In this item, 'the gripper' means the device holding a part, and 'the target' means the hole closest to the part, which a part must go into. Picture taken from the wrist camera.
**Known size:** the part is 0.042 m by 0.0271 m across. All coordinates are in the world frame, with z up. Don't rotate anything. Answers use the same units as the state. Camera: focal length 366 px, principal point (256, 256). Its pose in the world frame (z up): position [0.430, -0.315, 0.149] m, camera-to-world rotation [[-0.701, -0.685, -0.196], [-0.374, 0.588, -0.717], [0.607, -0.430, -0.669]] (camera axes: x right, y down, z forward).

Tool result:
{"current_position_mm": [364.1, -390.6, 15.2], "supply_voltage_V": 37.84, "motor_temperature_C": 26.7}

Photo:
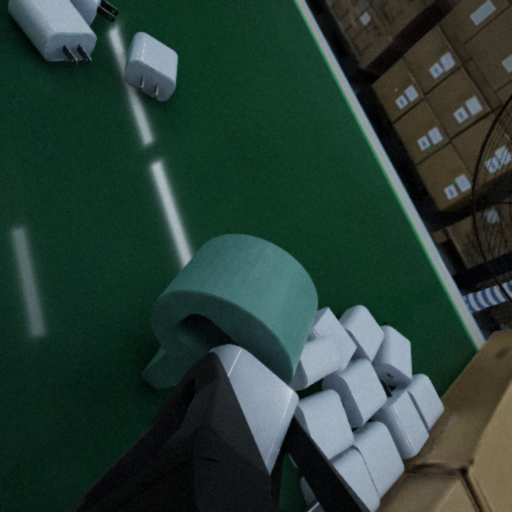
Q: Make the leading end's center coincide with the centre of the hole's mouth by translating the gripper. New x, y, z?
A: [380.1, -394.6, 3.2]
